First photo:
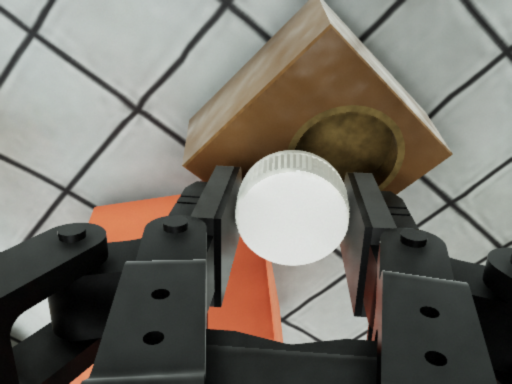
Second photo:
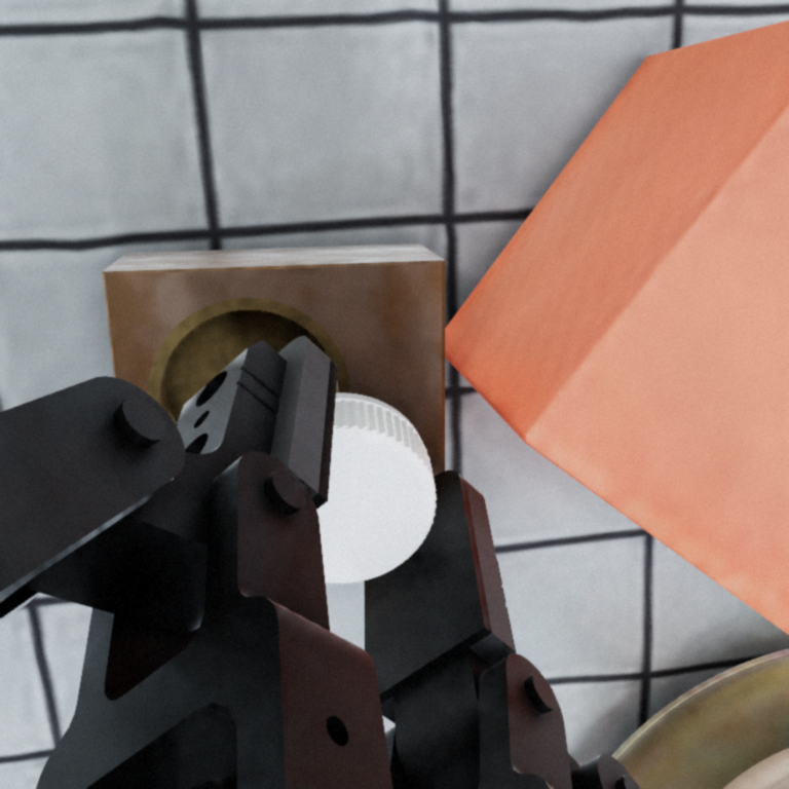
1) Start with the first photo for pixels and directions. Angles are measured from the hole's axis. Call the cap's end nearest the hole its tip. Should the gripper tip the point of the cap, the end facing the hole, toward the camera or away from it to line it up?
Toward the camera

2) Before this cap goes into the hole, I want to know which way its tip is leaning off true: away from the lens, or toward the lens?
Away from the lens

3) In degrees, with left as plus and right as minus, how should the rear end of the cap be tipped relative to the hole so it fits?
-3°

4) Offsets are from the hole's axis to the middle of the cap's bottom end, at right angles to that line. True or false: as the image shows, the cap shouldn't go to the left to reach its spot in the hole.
True

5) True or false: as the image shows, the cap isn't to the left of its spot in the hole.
False
